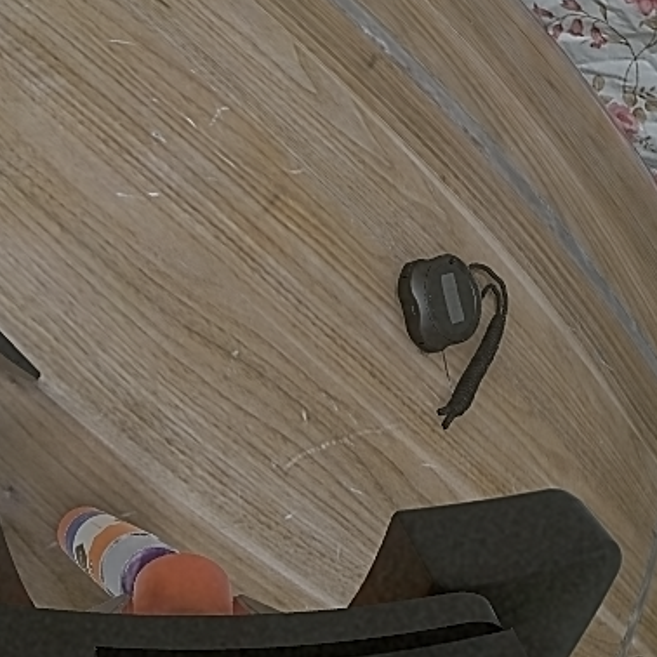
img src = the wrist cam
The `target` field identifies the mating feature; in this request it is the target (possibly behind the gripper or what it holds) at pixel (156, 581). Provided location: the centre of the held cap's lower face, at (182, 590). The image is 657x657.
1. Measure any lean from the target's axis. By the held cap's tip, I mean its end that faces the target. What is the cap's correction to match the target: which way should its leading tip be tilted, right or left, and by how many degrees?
Left, 20 degrees

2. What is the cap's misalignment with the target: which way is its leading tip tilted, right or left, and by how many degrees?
Right, 20 degrees

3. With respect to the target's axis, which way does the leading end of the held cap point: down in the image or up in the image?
up

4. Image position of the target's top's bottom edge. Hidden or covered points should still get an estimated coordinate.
(157, 617)

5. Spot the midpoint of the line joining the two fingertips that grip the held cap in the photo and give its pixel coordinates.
(178, 607)

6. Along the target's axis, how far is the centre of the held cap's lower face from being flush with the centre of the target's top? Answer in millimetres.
21.5 mm

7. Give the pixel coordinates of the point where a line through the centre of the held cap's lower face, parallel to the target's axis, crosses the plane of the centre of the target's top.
(156, 574)

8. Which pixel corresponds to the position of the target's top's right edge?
(193, 578)

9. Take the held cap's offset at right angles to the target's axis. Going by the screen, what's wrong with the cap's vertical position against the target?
It's high

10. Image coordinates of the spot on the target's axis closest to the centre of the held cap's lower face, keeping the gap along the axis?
(182, 597)

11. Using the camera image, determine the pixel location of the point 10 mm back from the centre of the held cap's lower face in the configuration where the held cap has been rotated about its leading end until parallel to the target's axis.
(196, 598)
